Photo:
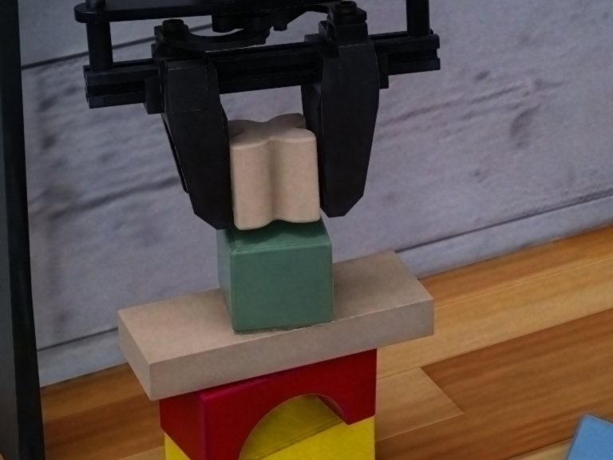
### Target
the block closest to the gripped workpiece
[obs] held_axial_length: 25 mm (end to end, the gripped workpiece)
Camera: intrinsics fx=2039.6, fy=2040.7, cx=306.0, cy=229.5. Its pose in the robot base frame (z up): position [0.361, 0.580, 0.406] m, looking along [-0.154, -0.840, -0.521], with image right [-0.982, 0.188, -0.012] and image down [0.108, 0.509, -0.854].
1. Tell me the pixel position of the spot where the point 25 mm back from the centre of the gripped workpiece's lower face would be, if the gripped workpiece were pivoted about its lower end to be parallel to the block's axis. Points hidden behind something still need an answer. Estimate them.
x=270, y=135
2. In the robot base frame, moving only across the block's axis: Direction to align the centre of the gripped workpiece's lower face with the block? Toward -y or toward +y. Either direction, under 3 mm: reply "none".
none
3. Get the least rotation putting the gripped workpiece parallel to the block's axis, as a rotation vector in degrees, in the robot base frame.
[-10, 0, 0]
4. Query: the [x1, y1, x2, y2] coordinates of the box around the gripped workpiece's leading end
[224, 193, 322, 232]
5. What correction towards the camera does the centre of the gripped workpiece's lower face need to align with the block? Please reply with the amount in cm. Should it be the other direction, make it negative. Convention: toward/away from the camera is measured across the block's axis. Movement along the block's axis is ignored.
0.0
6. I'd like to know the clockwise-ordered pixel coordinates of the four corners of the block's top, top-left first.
x=214, y=199, x=311, y=189, x=331, y=240, x=230, y=251
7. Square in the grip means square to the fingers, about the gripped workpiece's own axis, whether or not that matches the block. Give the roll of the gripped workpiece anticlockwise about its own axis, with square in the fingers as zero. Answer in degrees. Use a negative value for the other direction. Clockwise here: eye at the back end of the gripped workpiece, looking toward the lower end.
-1
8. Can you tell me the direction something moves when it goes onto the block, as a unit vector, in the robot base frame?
[0.00, 0.00, -1.00]
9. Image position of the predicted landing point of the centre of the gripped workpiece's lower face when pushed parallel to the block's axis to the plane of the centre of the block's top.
x=273, y=219
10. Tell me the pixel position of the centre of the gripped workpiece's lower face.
x=272, y=212
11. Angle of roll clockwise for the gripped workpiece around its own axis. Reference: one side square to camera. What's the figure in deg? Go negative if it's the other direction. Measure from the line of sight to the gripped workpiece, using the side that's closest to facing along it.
-8
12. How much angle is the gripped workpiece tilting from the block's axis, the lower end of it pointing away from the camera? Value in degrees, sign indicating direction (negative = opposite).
-10
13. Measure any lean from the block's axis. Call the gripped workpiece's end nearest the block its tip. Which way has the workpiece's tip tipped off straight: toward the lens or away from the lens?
Toward the lens, by 10°.
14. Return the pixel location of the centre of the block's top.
x=272, y=219
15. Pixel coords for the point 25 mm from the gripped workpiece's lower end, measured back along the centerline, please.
x=267, y=129
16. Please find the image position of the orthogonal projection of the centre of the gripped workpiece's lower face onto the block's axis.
x=271, y=212
